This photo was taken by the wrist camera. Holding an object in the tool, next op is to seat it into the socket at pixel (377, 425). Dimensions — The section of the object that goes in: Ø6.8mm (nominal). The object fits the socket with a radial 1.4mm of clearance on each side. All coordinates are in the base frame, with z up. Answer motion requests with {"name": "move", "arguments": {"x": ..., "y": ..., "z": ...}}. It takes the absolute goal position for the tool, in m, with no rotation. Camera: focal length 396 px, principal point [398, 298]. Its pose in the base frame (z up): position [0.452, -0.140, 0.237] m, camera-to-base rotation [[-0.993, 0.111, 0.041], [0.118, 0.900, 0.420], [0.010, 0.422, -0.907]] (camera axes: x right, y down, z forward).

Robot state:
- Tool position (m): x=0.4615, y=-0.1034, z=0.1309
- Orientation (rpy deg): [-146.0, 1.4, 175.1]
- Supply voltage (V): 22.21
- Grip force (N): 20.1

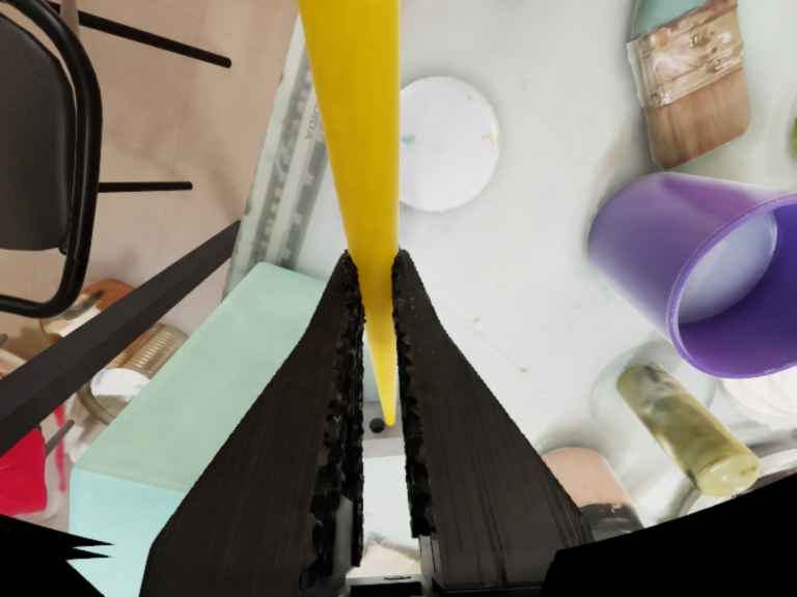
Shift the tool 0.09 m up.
{"name": "move", "arguments": {"x": 0.4615, "y": -0.1034, "z": 0.2209}}
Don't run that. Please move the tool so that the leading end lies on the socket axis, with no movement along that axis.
{"name": "move", "arguments": {"x": 0.4697, "y": -0.1031, "z": 0.1332}}
